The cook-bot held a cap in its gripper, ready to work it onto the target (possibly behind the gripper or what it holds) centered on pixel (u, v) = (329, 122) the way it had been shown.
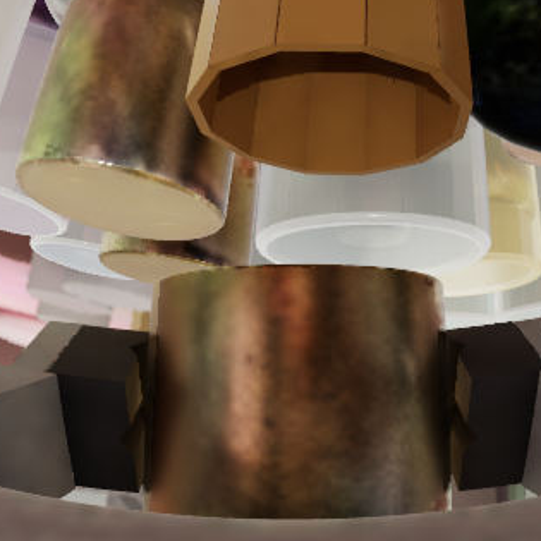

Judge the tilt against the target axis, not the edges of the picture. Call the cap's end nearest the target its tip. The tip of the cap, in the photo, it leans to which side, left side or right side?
left

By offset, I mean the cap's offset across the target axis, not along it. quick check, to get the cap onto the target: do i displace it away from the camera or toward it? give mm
toward the camera, 21.9 mm

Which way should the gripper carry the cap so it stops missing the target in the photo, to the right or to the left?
It should carry it to the right.

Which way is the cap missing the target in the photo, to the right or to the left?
It's missing it to the left.

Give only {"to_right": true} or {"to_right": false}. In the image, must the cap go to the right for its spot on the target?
{"to_right": true}
